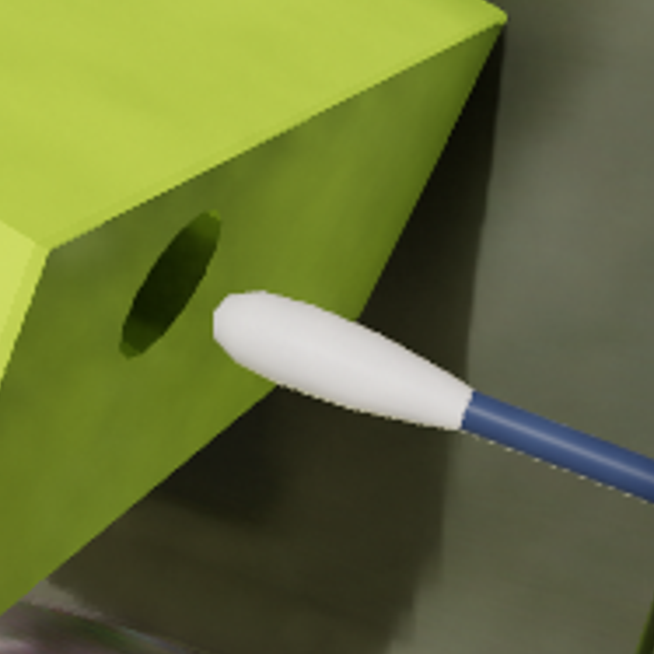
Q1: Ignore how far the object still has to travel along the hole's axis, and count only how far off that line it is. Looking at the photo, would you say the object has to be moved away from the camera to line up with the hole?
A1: Yes
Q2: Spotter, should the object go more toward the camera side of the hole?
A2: No
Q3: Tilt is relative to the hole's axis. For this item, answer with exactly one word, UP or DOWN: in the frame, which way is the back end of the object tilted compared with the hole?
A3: UP
